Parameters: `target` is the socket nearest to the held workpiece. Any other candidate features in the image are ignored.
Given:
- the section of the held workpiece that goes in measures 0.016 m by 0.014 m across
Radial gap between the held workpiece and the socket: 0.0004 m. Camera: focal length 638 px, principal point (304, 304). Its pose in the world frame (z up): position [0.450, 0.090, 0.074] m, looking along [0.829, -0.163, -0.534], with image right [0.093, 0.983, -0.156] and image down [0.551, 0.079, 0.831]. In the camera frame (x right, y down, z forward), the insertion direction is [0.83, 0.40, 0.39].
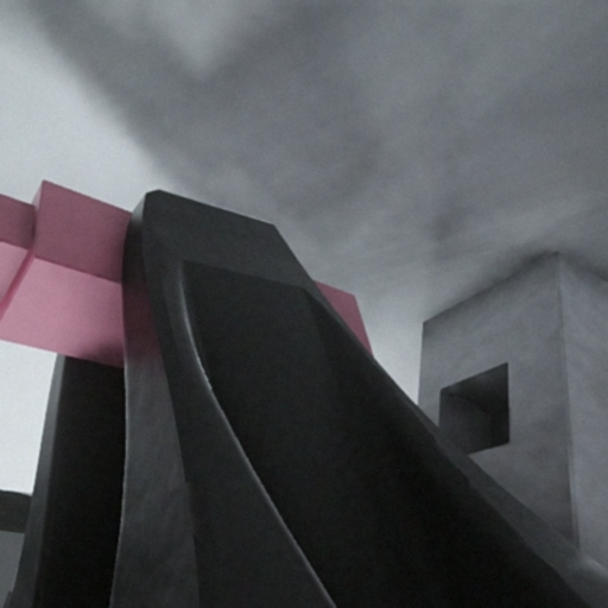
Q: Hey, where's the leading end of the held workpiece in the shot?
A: (335, 354)

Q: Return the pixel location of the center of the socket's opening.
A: (471, 413)

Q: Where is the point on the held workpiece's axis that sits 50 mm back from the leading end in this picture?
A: (32, 262)

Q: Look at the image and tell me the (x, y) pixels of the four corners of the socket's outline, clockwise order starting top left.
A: (440, 389), (508, 361), (509, 443), (436, 463)

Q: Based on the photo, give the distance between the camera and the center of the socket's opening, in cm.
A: 11.7 cm

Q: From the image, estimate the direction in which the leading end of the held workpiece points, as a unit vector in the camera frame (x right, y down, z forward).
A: [0.80, 0.27, 0.54]

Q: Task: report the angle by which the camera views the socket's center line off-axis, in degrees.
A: 50.1°

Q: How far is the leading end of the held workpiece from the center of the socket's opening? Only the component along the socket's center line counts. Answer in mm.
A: 25.8 mm

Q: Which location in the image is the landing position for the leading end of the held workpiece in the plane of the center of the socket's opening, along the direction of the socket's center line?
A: (449, 406)

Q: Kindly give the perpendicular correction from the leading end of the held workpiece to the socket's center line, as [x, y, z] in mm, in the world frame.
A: [-4.5, 3.6, 3.1]

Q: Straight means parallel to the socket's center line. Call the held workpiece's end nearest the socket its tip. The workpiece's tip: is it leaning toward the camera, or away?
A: away

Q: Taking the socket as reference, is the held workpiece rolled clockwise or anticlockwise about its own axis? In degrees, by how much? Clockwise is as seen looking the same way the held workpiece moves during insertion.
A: Anticlockwise, 17.6°

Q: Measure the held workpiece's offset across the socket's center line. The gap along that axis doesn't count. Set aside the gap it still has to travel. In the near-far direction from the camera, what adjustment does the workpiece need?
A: Move it nearer the camera.

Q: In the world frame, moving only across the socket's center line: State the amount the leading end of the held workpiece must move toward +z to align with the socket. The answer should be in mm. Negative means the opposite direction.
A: +3.1

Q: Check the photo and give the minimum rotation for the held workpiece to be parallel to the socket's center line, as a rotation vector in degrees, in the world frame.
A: [8, -7, 5]

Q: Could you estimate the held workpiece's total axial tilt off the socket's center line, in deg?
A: 11.8°
